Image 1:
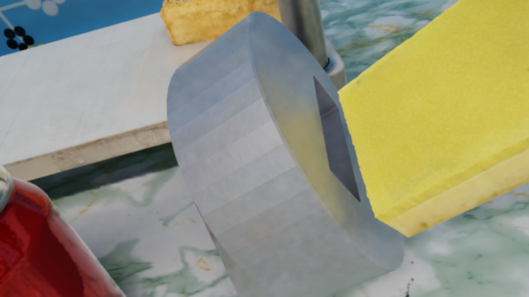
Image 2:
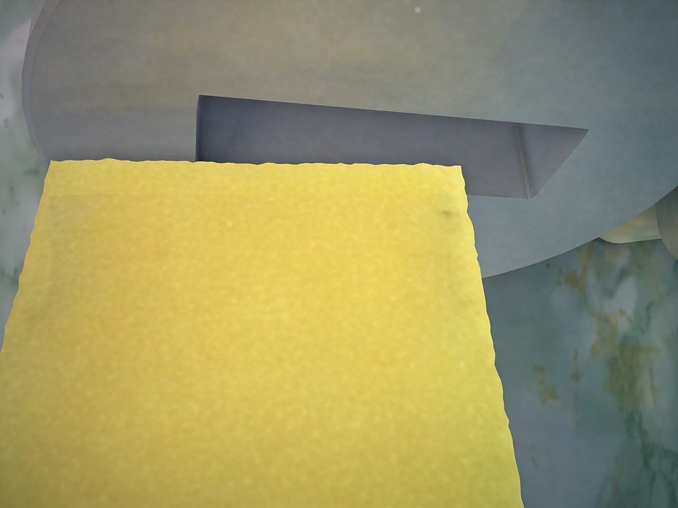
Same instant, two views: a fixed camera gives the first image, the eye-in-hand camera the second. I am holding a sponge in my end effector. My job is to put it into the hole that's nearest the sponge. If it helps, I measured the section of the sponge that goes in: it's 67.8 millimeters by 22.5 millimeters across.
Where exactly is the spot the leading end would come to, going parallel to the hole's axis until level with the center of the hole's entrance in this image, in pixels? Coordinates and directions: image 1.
[344, 170]
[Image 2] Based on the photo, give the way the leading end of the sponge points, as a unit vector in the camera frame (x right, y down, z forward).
[-0.04, -0.82, 0.57]
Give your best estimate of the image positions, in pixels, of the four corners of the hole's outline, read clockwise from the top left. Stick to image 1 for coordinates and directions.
[312, 74], [337, 106], [361, 204], [329, 169]
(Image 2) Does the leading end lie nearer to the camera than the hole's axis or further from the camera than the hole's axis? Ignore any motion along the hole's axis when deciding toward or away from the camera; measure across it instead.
Nearer
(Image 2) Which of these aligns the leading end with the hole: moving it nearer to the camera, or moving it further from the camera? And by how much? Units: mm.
Further, 2.4 mm
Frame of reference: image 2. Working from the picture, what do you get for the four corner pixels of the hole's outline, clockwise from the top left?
[198, 93], [590, 128], [534, 199], [192, 175]
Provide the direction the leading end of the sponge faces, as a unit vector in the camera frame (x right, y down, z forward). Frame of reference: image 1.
[-0.72, 0.51, 0.47]
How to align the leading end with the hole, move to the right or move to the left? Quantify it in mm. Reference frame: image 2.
Right, 22.8 mm
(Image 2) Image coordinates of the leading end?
[261, 200]
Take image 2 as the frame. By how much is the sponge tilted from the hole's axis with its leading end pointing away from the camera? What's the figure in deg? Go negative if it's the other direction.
7
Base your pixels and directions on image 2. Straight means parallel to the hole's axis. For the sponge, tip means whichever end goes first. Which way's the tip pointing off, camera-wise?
Away from the camera.
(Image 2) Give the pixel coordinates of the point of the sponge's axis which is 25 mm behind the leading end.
[258, 325]
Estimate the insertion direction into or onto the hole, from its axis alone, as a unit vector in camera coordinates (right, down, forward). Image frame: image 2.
[-0.05, -0.89, 0.46]
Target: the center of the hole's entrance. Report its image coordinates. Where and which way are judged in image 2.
[386, 152]
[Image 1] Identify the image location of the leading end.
[367, 158]
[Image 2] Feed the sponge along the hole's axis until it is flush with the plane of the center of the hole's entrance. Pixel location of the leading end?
[261, 150]
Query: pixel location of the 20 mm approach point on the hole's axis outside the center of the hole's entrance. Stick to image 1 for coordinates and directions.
[374, 110]
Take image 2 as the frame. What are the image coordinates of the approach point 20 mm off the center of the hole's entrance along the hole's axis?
[395, 248]
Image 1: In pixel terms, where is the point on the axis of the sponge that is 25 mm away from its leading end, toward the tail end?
[423, 124]
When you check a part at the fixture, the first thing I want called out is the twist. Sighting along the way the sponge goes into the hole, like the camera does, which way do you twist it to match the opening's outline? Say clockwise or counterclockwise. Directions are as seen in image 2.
clockwise
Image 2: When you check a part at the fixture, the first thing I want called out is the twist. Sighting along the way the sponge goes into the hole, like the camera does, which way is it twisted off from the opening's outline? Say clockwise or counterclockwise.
counterclockwise
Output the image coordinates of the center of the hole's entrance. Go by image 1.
[334, 132]
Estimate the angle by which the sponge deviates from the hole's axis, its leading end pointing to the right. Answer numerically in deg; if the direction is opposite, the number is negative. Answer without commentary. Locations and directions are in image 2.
0
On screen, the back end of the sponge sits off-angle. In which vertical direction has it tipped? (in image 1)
Up
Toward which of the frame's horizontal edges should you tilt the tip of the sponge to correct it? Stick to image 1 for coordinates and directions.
Toward the top edge
